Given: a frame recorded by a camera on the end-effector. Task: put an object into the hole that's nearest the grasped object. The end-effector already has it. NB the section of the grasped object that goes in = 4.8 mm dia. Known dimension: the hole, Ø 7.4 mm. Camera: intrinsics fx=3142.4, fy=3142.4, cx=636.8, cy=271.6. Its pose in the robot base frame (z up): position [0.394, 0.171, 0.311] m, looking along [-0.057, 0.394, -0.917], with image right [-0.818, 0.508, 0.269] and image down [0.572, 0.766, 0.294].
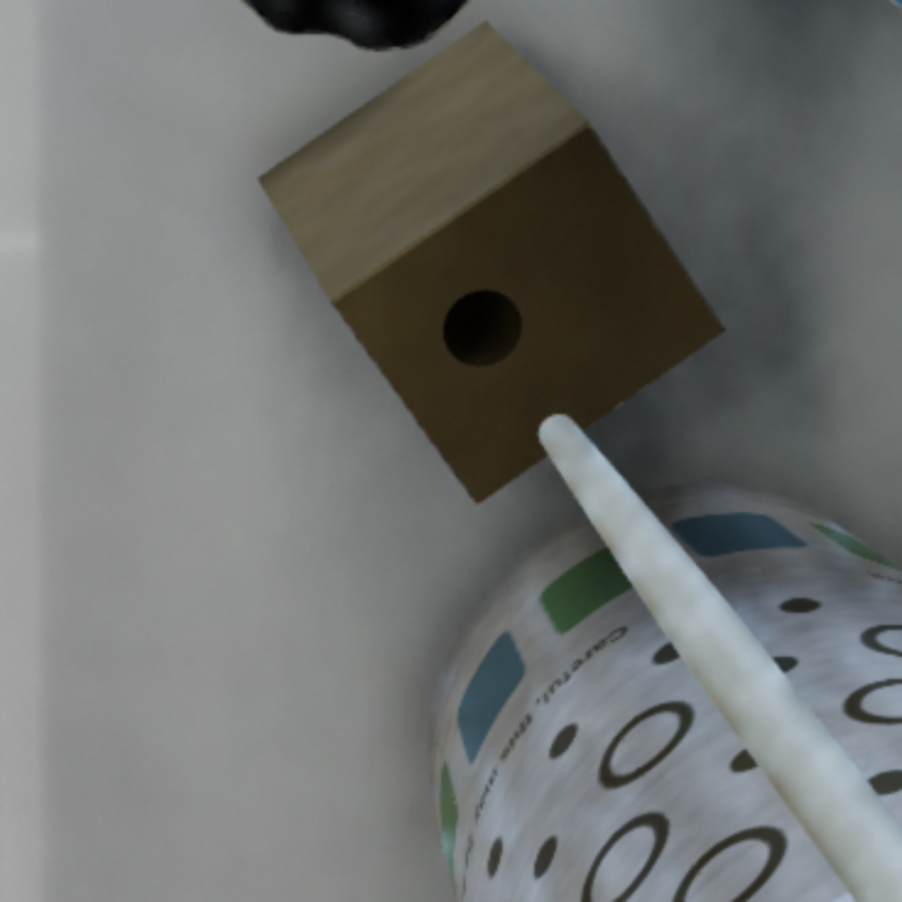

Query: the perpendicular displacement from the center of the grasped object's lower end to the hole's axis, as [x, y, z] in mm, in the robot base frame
[0.0, -1.5, 0.0]
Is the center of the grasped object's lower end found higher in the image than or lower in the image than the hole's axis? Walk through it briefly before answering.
Leading end at (556, 430), hole at (482, 328)
Gap along the axis ≈ 24.5 mm
Pushed straight in, it lands at (491, 340)
Its miss has a component of 13.2 px down in the image
Scale that way ≈ 10.24 px/mm
Offset = 13.2 / 10.24 = 1.3 mm
Answer: Lower
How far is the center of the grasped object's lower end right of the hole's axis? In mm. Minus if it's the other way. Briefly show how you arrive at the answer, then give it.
Leading end at (556, 430), hole at (482, 328)
Gap along the axis ≈ 24.5 mm
Pushed straight in, it lands at (491, 340)
Its miss has a component of 8.5 px right
Scale that way ≈ 10.59 px/mm
Offset = 8.5 / 10.59 = 0.8 mm
Answer: +0.8
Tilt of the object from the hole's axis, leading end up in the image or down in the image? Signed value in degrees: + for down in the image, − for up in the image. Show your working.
Leading end at (556, 430)
50 mm back along its center line: (734, 669)
If it were straight, that would be at (729, 671)
The difference has a component of 0.5 px up in the image
At about 12.9 px/mm, that's 0.5 / 12.9 = 0.0 mm
Its rear end leans asin(0.0 / 50) = 0° that way
Answer: 0
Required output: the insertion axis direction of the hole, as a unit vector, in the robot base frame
[0.00, 0.00, -1.00]
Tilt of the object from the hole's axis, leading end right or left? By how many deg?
0°
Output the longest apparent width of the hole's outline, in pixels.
81 px
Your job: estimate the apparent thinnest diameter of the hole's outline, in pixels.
74 px
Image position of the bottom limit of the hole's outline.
(483, 366)
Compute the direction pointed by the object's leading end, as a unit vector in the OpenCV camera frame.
[-0.28, -0.29, 0.92]
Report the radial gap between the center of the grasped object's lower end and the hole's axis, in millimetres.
1.5 mm
